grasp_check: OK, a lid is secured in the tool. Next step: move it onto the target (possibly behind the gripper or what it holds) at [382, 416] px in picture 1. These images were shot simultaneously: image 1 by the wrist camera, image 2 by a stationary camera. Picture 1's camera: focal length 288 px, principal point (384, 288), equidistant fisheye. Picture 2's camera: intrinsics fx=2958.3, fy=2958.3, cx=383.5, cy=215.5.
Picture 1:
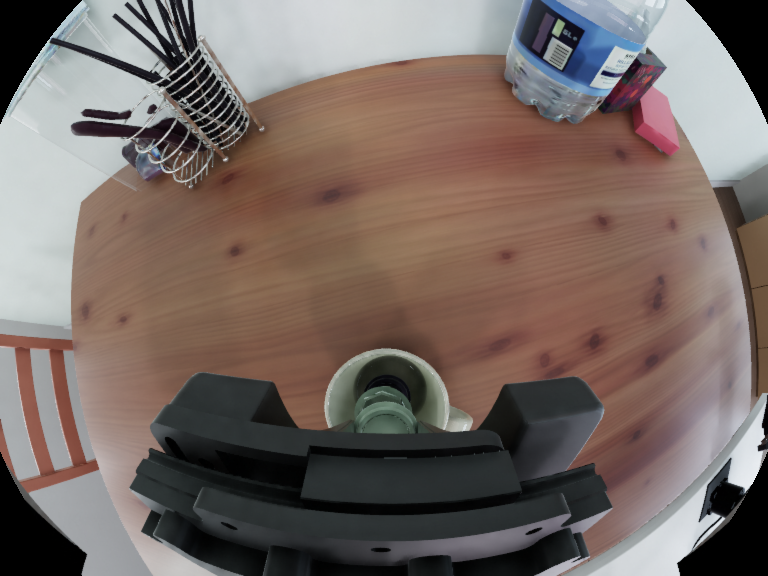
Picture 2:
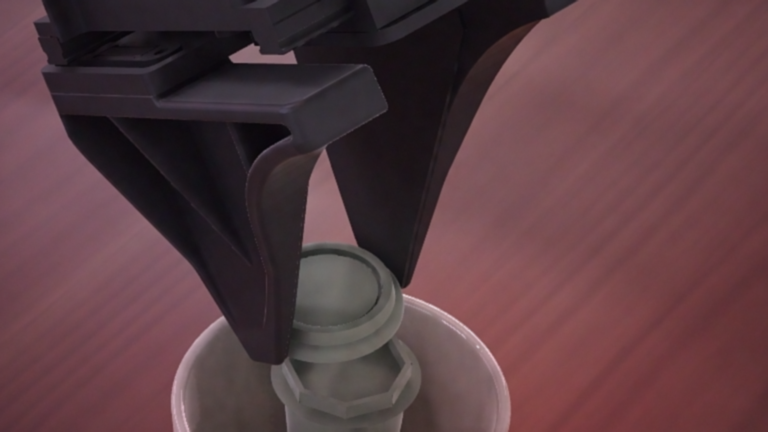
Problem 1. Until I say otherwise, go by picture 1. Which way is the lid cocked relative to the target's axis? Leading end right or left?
Left

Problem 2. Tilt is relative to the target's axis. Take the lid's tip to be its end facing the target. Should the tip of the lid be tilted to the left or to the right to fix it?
The tip should be tilted to the right.

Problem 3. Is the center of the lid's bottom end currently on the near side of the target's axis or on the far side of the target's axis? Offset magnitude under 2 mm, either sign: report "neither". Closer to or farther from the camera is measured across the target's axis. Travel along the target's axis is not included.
Far side

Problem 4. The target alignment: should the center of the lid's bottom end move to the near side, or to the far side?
Near side
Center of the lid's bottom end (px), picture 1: (385, 431)
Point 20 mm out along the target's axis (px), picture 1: (380, 426)
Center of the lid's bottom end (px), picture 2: (326, 308)
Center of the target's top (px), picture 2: (346, 361)
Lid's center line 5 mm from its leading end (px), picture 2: (326, 293)
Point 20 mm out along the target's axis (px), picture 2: (349, 298)
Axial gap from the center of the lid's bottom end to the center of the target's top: 14.8 mm
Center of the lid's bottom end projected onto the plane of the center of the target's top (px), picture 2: (324, 354)
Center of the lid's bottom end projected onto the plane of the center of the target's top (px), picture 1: (387, 423)

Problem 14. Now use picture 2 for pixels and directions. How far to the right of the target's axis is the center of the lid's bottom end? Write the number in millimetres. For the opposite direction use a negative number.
-5.2

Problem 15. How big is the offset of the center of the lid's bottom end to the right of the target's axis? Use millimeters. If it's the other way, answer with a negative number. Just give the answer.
-5.2
